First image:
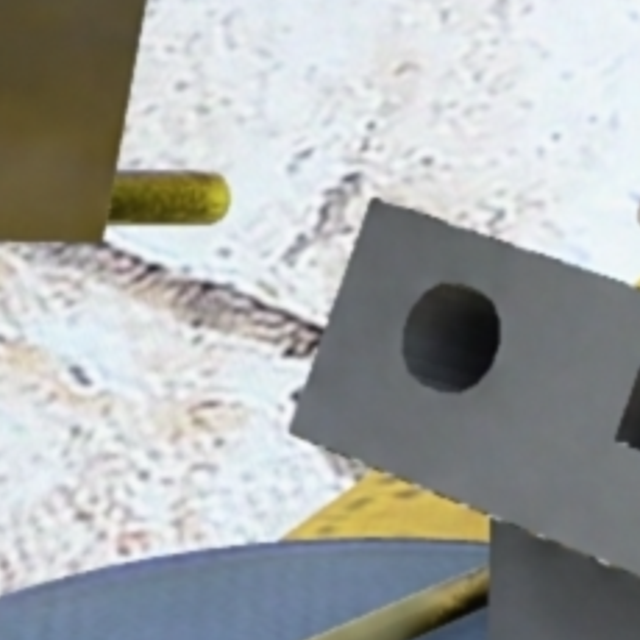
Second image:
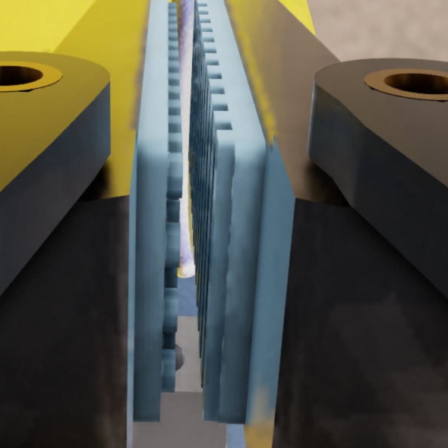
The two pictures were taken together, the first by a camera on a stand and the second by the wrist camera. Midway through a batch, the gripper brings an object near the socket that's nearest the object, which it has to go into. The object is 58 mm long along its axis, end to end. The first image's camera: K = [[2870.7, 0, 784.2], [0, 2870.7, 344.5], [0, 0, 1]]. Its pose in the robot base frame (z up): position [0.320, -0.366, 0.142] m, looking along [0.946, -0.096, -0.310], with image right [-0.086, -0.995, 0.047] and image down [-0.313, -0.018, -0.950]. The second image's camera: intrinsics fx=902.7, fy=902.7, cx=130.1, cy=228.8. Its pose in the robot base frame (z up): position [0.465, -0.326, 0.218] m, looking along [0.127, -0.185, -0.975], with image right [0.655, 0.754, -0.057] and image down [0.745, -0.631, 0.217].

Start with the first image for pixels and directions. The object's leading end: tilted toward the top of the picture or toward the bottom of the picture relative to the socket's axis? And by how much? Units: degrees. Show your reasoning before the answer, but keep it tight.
Leading end at x=216, y=198
10 mm back along its center line: x=93, y=193
If it were straight, that would be at x=102, y=158
The difference has a component of 35.4 px toward the bottom of the picture
At about 17.35 px/mm, that's 35.4 / 17.35 = 2.0 mm
Its tail end leans asin(2.0 / 10) = 12° that way, so its leading end points toward the top of the picture
Answer: 12° up

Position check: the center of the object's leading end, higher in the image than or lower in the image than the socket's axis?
Higher

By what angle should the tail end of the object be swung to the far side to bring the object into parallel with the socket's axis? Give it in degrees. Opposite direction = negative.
0

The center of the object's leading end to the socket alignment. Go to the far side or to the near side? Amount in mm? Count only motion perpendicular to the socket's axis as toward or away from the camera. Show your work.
The first image: leading end at x=216, y=198, socket at x=450, y=337
The second image: leading end at x=185, y=274, socket at x=160, y=357
Let g be the gap along the axis, d the offset away from the first image's camera, and s the offset downward in the first image
s ≈ -3.8 mm
In the first image it looks 16.0 mm out along the axis: 0.61 g + 0.79 d + 0.01 s = 16.0
In the second image it looks 4.2 mm across the axis (right is positive): 1.0 d + 0.09 s = 4.2
Solving: g = 20.4 mm, d = 4.5 mm
Answer: 4.5 mm to the near side
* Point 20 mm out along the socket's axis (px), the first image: x=254, y=276
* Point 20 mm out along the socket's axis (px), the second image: x=155, y=259
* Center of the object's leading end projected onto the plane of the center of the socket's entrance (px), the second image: x=188, y=375
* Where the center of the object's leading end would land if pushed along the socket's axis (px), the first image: x=416, y=266
